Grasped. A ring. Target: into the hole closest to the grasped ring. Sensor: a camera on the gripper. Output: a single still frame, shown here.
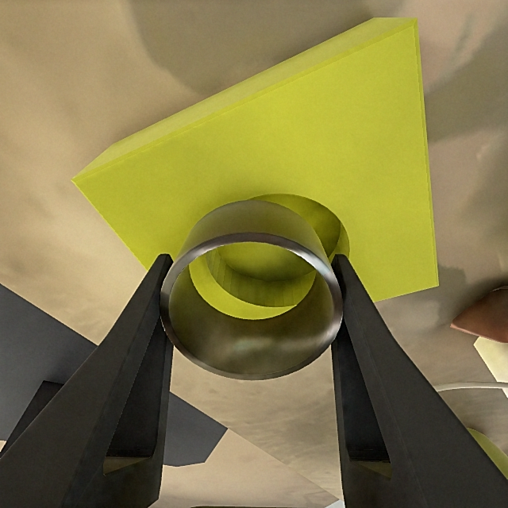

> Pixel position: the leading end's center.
(252, 268)
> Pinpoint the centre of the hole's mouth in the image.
(276, 258)
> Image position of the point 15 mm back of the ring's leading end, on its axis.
(251, 290)
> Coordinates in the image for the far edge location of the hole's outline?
(275, 307)
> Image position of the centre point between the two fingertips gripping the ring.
(252, 261)
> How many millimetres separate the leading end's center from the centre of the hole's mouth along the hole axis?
7 mm
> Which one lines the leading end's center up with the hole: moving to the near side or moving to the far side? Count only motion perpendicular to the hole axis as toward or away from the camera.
far side
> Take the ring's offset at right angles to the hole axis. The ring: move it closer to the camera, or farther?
Farther
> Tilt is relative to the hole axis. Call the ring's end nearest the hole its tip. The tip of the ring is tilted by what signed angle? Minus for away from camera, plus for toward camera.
-10.7°
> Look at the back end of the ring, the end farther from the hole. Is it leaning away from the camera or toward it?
Toward it
